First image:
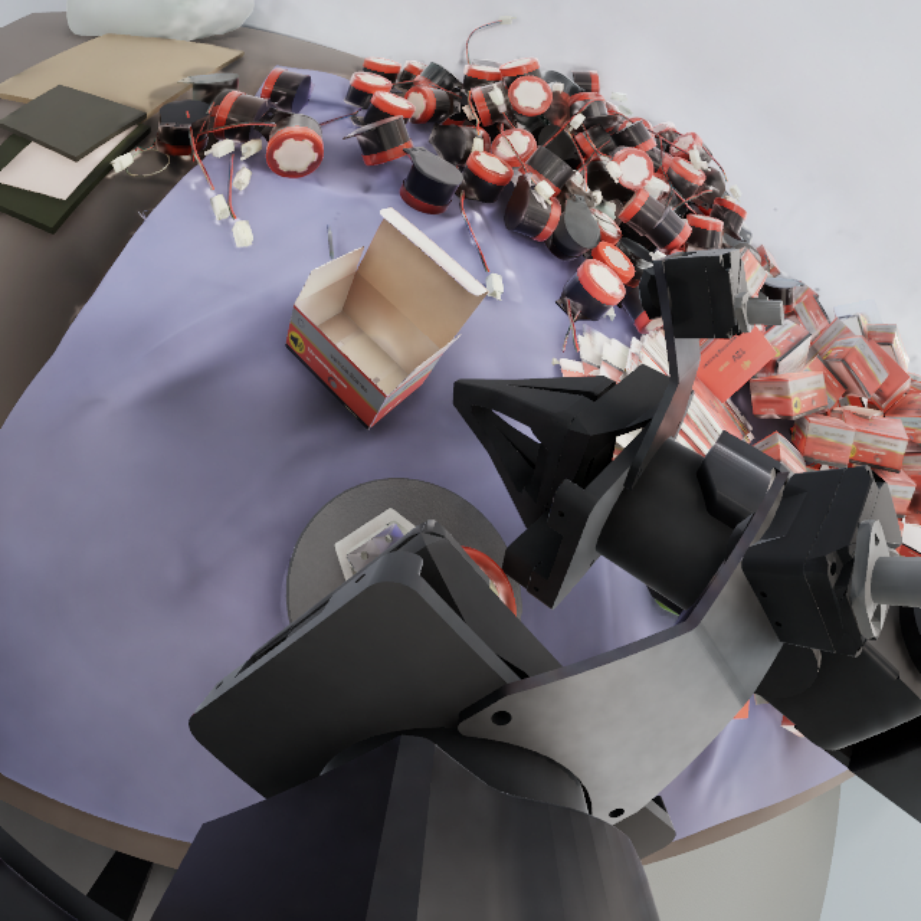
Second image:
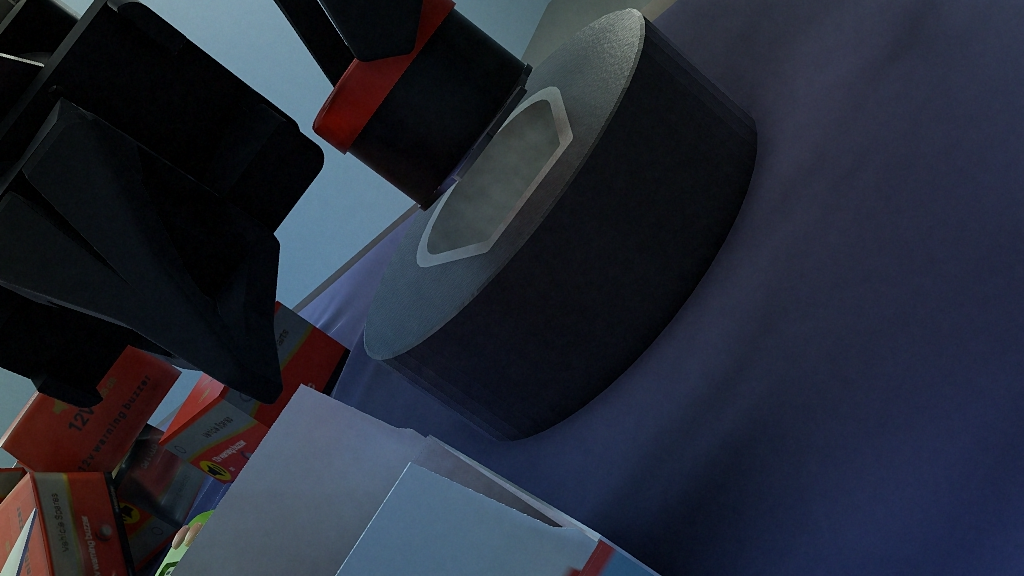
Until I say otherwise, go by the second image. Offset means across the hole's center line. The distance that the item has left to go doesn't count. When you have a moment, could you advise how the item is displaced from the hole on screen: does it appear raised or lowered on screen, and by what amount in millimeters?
Raised, 6.5 mm
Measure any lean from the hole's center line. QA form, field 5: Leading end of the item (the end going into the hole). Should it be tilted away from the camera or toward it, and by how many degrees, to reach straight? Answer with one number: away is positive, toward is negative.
8°
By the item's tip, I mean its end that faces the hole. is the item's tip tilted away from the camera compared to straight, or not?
no
